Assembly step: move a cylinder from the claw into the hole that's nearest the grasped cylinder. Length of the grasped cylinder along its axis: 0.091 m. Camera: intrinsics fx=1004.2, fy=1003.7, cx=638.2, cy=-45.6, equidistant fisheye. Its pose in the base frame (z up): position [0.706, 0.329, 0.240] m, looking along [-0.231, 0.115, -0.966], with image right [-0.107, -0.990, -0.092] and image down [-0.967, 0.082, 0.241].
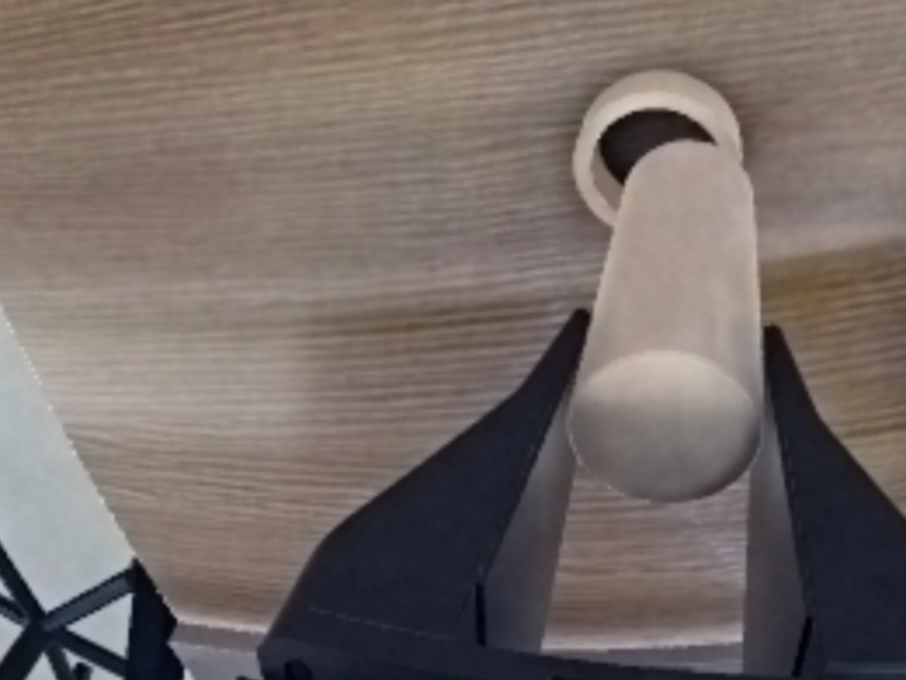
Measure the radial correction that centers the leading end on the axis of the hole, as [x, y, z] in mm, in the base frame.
[1.5, 8.5, 0.0]

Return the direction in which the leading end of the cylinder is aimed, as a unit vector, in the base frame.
[-0.08, 0.02, -1.00]

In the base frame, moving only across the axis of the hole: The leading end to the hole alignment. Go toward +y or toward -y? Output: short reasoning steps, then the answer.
Move to the right ≈ -8.6 mm, along [-0.21, -0.98, 0.00]
Move further from the camera ≈ 0.4 mm, along [-0.98, 0.21, 0.00]
y: -8.6 × -0.98 + 0.4 × 0.21 = 8.5 mm
=> +y

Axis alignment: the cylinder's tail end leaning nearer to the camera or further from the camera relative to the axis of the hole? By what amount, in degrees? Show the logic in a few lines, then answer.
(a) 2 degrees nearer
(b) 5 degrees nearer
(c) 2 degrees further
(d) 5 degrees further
If it were straight, the cylinder would be seen about 28° from end-on
It's seen about 23° from end-on
Its tail end leans 28 - 23 = 5° nearer to the camera, so its leading end points further from the camera
=> b

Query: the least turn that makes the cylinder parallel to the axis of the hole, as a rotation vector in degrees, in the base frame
[-1, -4, 0]
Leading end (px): (688, 200)
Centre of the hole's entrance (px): (656, 168)
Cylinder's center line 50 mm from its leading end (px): (678, 304)
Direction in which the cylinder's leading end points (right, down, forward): [0.08, -0.16, 0.98]
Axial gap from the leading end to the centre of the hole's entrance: 15.4 mm
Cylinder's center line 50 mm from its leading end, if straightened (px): (675, 321)
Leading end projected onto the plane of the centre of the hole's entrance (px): (691, 171)
